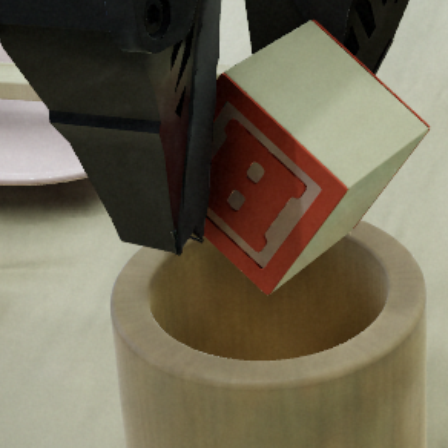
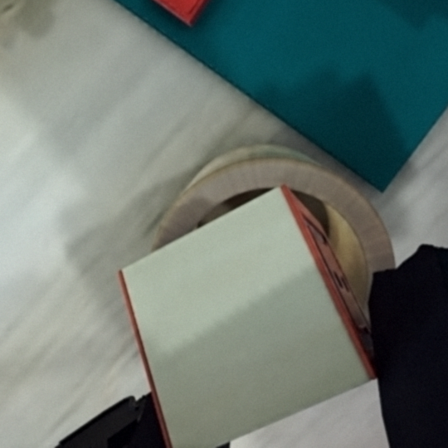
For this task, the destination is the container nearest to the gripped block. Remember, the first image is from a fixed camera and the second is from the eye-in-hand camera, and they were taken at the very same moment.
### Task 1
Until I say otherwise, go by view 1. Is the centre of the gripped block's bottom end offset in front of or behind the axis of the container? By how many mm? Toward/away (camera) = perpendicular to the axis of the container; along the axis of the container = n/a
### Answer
1 mm behind
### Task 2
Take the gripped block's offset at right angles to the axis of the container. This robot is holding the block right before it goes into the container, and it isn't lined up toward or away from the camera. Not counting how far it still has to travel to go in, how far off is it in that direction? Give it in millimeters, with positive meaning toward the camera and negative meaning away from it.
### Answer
-1 mm
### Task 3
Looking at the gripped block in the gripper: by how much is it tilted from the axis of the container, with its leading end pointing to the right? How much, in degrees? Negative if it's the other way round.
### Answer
-29
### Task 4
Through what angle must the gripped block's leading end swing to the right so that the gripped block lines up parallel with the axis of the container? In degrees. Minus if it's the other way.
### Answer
+29
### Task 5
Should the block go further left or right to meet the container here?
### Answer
right
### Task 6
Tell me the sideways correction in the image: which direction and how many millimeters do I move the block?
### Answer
Right, 2 mm
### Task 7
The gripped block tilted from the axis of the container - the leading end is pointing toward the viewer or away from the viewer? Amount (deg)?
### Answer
14° away
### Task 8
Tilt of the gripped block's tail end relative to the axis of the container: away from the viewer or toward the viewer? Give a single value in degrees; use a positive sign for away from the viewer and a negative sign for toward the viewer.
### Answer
-14
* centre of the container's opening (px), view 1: (268, 286)
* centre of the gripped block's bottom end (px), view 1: (253, 207)
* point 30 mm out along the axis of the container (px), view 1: (260, 146)
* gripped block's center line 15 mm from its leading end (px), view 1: (292, 153)
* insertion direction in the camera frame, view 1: [0.01, 0.83, 0.56]
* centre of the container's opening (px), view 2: (272, 282)
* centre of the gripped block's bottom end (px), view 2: (283, 321)
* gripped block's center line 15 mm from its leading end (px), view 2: (260, 319)
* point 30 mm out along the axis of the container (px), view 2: (283, 344)
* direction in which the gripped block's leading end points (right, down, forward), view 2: [0.33, 0.29, 0.90]
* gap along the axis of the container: 17 mm
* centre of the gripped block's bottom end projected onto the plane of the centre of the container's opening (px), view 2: (277, 290)
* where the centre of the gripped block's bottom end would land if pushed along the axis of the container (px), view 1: (258, 283)
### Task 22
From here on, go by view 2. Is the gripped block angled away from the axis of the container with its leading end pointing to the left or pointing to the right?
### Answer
right
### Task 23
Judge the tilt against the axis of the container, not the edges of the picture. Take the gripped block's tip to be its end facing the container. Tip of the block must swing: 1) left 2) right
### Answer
1
